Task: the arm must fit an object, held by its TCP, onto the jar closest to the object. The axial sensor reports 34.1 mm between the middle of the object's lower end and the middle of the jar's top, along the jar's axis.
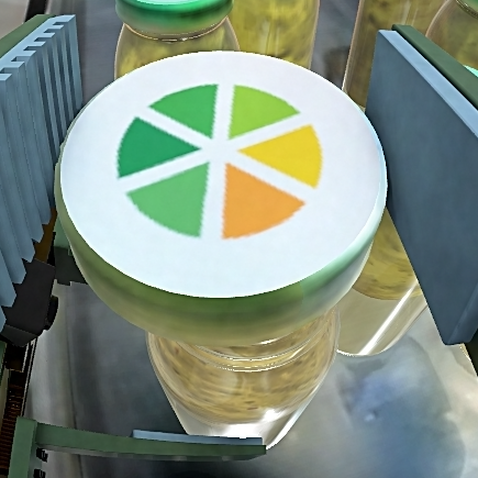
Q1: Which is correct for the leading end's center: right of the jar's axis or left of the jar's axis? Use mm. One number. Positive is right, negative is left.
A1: -6
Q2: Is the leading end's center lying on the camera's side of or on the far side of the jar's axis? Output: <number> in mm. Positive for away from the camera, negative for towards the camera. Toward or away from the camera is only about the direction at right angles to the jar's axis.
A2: -8
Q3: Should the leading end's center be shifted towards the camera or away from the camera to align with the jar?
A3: Away
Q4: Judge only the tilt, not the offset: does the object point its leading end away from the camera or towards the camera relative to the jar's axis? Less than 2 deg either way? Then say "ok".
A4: ok
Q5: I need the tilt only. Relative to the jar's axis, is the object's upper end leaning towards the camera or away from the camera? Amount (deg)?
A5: 0 deg
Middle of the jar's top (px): [248, 258]
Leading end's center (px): [220, 199]
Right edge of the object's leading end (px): [373, 202]
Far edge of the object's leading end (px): [228, 96]
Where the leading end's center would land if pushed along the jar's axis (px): [221, 287]
